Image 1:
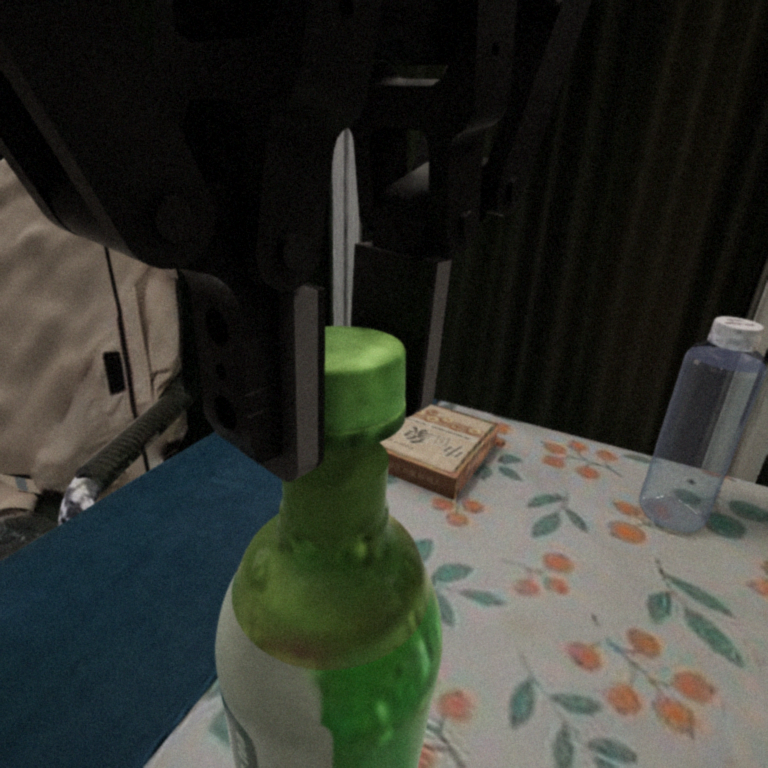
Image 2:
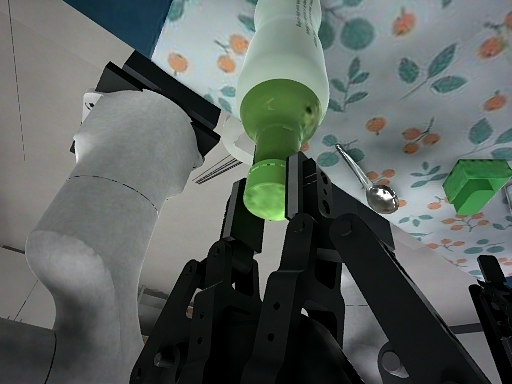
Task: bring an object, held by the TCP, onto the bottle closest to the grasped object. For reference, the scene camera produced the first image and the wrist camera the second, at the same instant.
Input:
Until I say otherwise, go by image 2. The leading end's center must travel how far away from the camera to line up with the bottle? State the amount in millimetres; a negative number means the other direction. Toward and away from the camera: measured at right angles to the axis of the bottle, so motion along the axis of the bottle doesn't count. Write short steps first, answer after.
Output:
Image 2: leading end at (275, 179), bottle at (276, 161)
Image 1: leading end at (337, 416), bottle at (335, 456)
Let g be the gap along the axis, d the offset away from image 2's camera, and s the offset to the right in image 2
s ≈ 0.0 mm
In image 2 it looks 9.9 mm out along the axis: 0.72 g + 0.7 d = 9.9
In image 1 it looks 8.8 mm out along the axis: 0.83 g - 0.55 d + 0.05 s = 8.8
Solving: g = 11.9 mm, d = 1.9 mm
Answer: -1.9
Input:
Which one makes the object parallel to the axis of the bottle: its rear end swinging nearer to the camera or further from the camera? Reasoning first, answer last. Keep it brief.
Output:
If it were straight, the object would be seen about 49° from end-on
It's seen about 47° from end-on
Its rear end leans 49 - 47 = 2° nearer to the camera, so its leading end points further from the camera
Answer: Further
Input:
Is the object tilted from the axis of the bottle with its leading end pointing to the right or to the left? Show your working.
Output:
Leading end at (275, 179)
10 mm back along its center line: (273, 193)
If it were straight, that would be at (274, 194)
The difference has a component of 0.7 px to the left
At about 1.95 px/mm, that's 0.7 / 1.95 = 0.4 mm
Its rear end leans asin(0.4 / 10) = 2° that way, so its leading end points to the right
Answer: Right
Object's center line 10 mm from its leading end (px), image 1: (336, 375)
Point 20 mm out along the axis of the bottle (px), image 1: (337, 379)
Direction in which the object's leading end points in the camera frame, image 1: [-0.01, 0.92, 0.39]
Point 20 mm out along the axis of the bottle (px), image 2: (274, 189)
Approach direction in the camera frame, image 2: [0.10, -0.78, 0.61]
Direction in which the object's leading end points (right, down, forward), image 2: [0.14, -0.75, 0.65]
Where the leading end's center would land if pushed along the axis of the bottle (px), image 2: (276, 163)
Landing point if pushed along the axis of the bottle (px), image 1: (336, 460)
